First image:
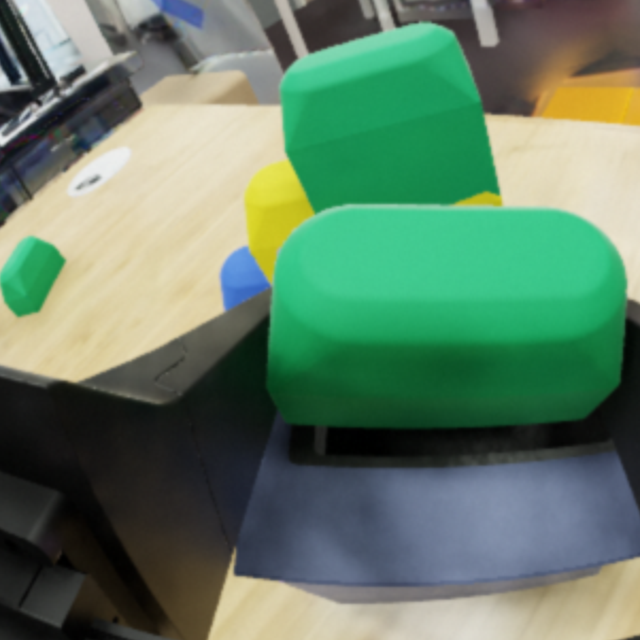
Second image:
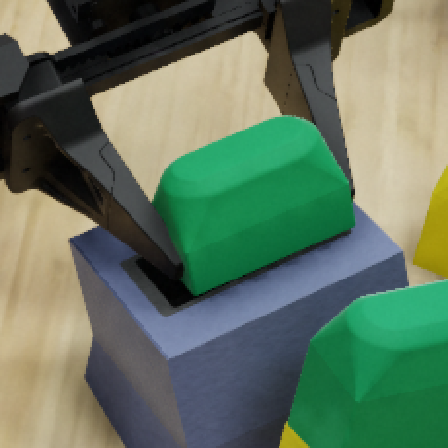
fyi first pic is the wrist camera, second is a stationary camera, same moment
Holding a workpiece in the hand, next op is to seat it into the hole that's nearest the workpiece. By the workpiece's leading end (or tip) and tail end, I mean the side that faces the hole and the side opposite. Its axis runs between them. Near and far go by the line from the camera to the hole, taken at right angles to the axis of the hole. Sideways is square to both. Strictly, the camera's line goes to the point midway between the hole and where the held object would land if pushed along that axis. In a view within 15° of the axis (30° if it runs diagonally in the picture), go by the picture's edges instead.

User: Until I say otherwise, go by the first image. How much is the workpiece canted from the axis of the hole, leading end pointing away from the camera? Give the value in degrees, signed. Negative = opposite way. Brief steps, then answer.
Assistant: If it were straight, the workpiece would be seen about 26° from end-on
It's seen about 25° from end-on
Its tail end leans 26 - 25 = 1° toward the camera, so its leading end points away from the camera
Answer: 1
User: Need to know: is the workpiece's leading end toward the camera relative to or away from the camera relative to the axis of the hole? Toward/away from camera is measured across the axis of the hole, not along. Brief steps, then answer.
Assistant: The first image: leading end at [437, 359], hole at [466, 384]
The second image: leading end at [256, 238], hole at [235, 247]
Let g be the gap along the axis, d the offset away from the first image's camera, and s the offset to the right in the first image
s ≈ -7.9 mm
In the first image it looks 2.9 mm out along the axis: 0.41 g + 0.91 d + 0.08 s = 2.9
In the second image it looks 1.5 mm out along the axis: 0.79 g - 0.62 d = 1.5
Solving: g = 3.7 mm, d = 2.2 mm
Answer: Away
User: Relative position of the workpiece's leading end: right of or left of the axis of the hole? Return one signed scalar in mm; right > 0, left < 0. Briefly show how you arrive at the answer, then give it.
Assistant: Leading end at [437, 359], hole at [466, 384]
Gap along the axis ≈ 3.6 mm
Pushed straight in, it lands at [435, 366]
Its miss has a component of 35.2 px left
Scale that way ≈ 4.46 px/mm
Offset = 35.2 / 4.46 = 7.9 mm
Answer: -7.9
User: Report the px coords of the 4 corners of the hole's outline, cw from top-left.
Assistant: [323, 321], [587, 317], [614, 440], [313, 454]
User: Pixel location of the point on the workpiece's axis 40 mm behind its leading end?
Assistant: [461, 251]
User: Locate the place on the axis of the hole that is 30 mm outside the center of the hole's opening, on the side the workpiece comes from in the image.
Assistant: [493, 317]
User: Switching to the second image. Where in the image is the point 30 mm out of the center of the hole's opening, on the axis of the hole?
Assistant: [221, 181]
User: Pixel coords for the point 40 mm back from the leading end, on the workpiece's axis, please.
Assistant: [238, 147]
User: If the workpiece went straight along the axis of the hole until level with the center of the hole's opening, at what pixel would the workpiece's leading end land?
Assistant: [257, 246]
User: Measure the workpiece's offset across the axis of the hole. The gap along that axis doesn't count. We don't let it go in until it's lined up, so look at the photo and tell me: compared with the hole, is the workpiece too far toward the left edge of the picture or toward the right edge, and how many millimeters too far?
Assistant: Toward the right edge, 7.9 mm
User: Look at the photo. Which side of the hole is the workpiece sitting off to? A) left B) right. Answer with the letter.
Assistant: B
